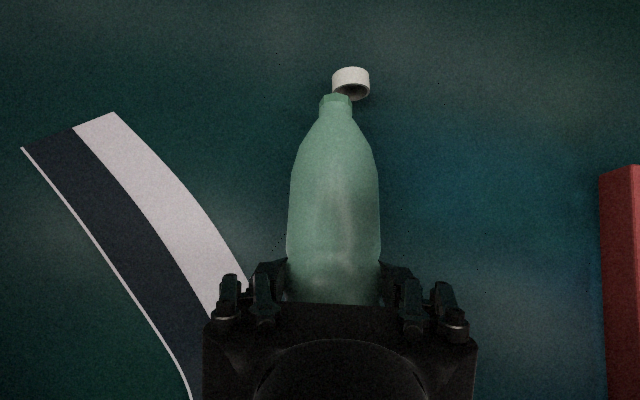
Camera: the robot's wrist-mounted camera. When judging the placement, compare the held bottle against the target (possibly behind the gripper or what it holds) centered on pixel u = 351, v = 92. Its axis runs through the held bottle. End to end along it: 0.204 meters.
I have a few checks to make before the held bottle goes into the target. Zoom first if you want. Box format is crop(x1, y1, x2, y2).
crop(250, 20, 430, 200)
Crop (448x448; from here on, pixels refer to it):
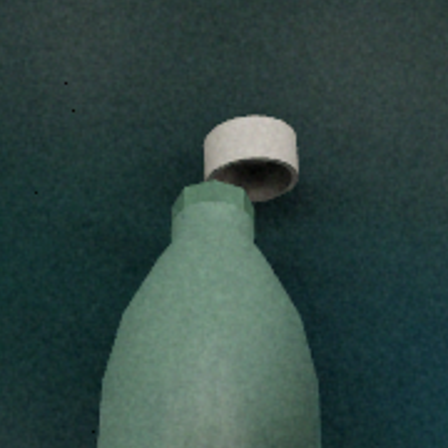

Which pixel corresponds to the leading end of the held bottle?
(213, 207)

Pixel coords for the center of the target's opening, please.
(251, 181)

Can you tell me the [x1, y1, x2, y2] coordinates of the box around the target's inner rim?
[211, 160, 292, 199]

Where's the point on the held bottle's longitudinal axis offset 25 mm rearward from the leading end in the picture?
(211, 275)

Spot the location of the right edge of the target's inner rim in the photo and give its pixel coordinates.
(292, 177)

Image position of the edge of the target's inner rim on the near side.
(251, 160)

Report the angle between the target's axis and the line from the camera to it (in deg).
63°

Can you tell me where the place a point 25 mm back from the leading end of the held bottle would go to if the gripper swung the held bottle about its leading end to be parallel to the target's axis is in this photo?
(216, 284)

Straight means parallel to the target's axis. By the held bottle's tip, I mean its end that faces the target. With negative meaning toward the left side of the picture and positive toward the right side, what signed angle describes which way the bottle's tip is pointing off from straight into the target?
+3°

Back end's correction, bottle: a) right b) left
a

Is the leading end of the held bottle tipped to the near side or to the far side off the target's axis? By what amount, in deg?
Far side, 13°

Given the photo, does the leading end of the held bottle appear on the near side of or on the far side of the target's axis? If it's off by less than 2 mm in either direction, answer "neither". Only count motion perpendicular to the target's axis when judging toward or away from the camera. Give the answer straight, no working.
Near side

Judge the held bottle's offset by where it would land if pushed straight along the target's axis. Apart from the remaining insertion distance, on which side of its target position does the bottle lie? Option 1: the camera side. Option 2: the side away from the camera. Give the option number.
1
